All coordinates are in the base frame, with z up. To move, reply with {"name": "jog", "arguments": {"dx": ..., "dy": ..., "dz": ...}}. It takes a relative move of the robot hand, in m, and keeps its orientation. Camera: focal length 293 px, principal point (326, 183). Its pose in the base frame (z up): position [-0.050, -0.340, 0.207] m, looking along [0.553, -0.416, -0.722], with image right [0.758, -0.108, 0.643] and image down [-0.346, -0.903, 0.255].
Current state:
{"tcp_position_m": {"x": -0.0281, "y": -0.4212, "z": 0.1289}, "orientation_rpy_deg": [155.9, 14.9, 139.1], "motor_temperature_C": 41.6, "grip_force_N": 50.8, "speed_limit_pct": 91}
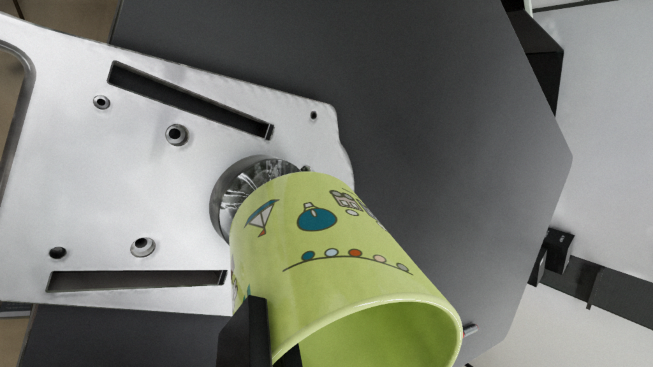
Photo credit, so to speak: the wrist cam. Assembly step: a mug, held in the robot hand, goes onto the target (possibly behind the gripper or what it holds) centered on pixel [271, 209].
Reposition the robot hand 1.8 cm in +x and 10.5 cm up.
{"name": "jog", "arguments": {"dx": 0.0180, "dy": 0.0000, "dz": 0.1050}}

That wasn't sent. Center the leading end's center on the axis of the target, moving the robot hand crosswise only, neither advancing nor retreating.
{"name": "jog", "arguments": {"dx": -0.0017, "dy": 0.0058, "dz": 0.0000}}

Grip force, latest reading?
50.8 N
